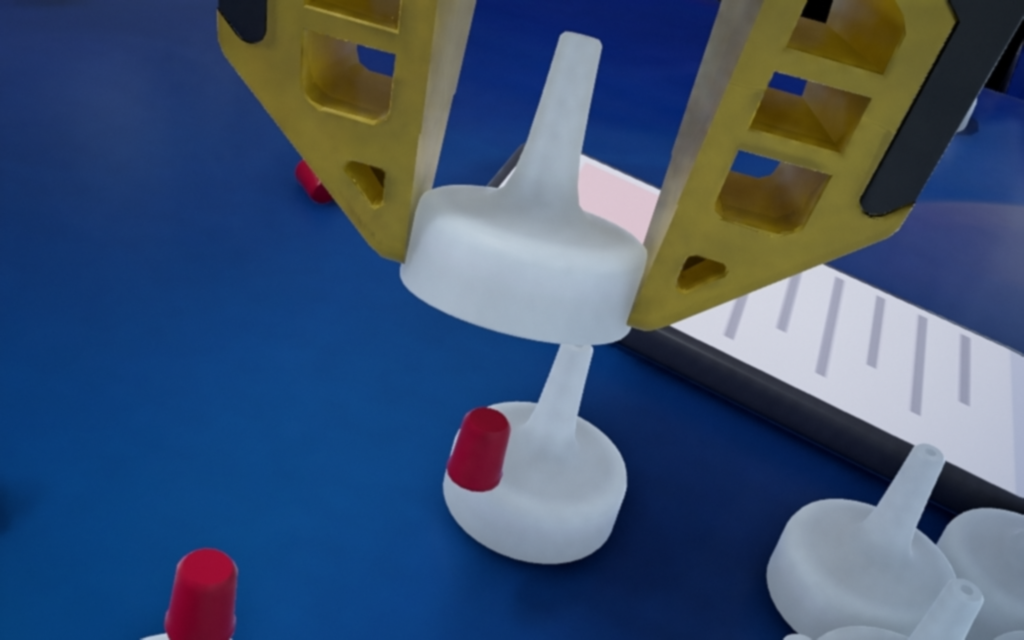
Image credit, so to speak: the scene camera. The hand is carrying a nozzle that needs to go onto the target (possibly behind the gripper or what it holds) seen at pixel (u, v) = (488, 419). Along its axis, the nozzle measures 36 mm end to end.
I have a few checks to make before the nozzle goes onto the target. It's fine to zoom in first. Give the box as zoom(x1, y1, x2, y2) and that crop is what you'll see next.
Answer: zoom(300, 40, 810, 550)
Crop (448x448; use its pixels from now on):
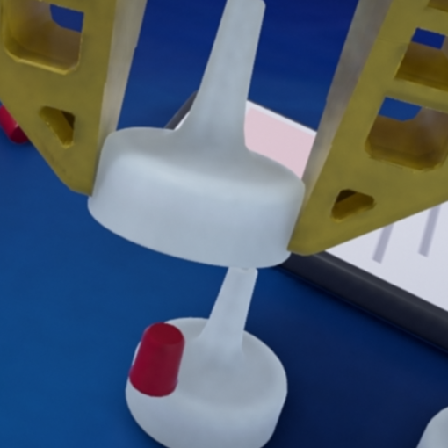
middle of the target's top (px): (165, 333)
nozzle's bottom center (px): (189, 227)
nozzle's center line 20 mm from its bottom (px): (220, 102)
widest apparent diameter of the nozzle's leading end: 208 px
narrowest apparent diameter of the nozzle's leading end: 59 px
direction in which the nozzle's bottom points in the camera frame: [-0.24, 0.92, 0.30]
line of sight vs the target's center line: 53 degrees
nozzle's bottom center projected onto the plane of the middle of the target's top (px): (158, 337)
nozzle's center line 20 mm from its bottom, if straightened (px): (220, 114)
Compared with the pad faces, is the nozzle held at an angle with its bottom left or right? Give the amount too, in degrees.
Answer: 1 degree right
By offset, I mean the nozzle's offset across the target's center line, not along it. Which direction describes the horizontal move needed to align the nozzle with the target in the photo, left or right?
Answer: Right
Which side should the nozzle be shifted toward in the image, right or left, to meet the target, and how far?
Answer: Right, 1.0 mm
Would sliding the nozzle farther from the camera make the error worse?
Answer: No
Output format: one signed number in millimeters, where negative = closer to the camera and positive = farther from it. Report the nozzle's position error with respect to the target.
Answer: -1.6
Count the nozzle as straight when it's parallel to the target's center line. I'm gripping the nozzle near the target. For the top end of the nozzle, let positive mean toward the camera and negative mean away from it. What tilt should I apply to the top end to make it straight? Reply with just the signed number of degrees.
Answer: 15
